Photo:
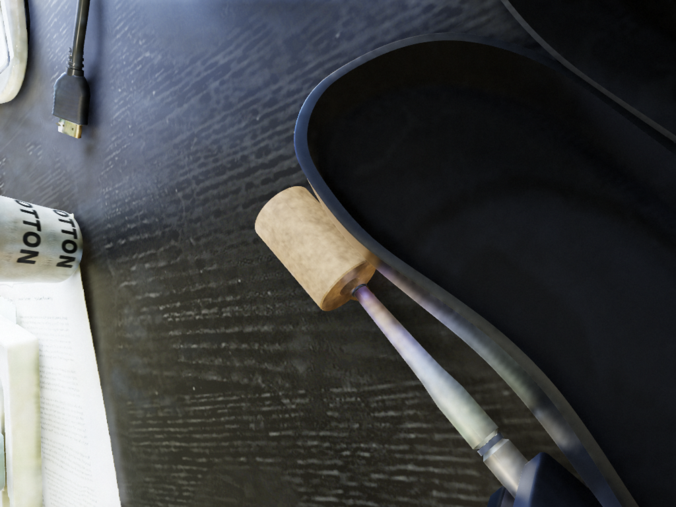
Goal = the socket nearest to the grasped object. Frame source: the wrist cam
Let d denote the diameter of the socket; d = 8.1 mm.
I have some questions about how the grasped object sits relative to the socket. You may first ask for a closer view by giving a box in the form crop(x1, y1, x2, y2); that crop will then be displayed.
crop(310, 260, 440, 390)
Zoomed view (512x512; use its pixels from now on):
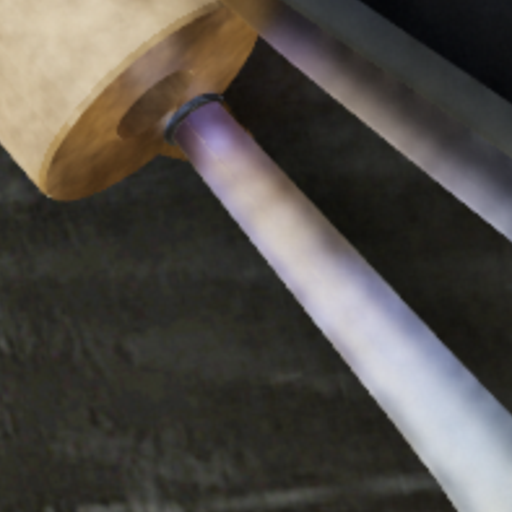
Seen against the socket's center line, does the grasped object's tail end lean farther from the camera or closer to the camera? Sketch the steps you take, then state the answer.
If it were straight, the grasped object would be seen about 73° from end-on
It's seen about 68° from end-on
Its tail end leans 73 - 68 = 5° closer to the camera, so its leading end points farther from the camera
Answer: Closer
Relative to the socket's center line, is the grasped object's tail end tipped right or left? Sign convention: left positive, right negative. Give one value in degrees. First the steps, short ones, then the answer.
Leading end at (190, 115)
30 mm back along its center line: (423, 389)
If it were straight, that would be at (434, 386)
The difference has a component of 10.8 px left
At about 12.76 px/mm, that's 10.8 / 12.76 = 0.8 mm
Its tail end leans asin(0.8 / 30) = 2° that way, so its leading end points right
Answer: 2
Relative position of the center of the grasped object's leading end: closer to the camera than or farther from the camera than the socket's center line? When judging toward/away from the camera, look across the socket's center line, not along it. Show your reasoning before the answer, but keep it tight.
Leading end at (190, 115), socket at (154, 104)
Gap along the axis ≈ 0.4 mm
Pushed straight in, it lands at (187, 112)
Its miss has a component of 28.0 px farther from the camera
Scale that way ≈ 3.65 px/mm
Offset = 28.0 / 3.65 = 7.7 mm
Answer: Farther
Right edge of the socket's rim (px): (192, 70)
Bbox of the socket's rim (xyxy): [116, 69, 193, 139]
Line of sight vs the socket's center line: 72°
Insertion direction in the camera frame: [-0.63, -0.68, 0.37]
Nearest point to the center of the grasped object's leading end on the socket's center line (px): (157, 107)
